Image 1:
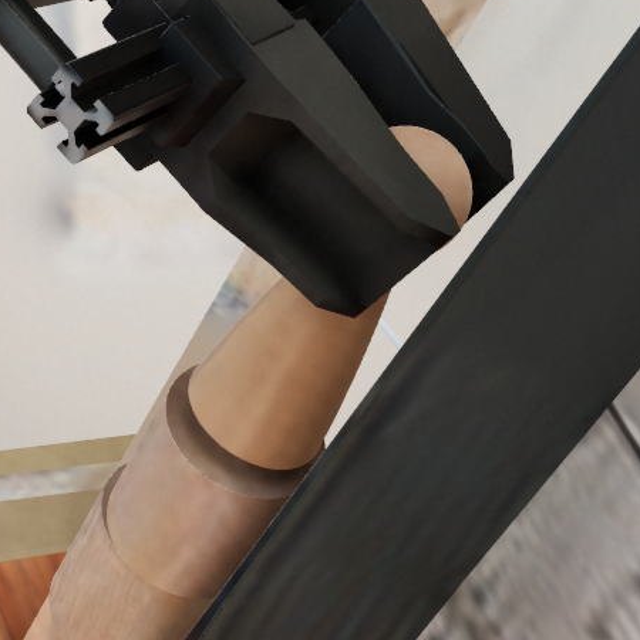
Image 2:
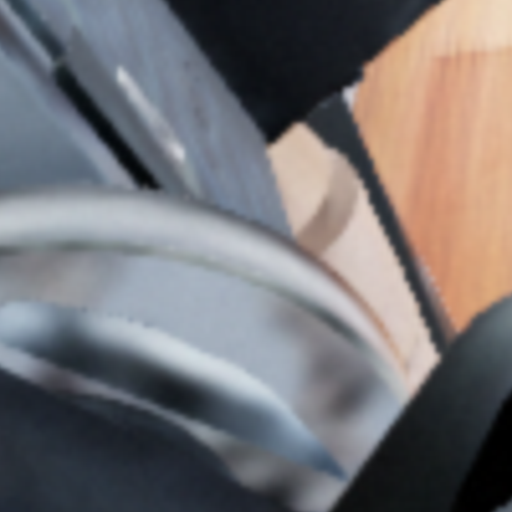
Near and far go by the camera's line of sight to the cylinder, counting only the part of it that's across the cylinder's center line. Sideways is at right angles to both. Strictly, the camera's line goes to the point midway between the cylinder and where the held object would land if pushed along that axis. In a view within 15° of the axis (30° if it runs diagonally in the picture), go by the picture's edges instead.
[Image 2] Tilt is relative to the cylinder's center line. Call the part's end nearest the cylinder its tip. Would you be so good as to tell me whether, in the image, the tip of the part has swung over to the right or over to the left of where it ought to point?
It has swung 7° over to the right.
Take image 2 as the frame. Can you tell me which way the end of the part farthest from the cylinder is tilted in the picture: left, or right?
Left
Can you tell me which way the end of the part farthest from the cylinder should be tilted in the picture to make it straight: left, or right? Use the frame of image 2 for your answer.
Right
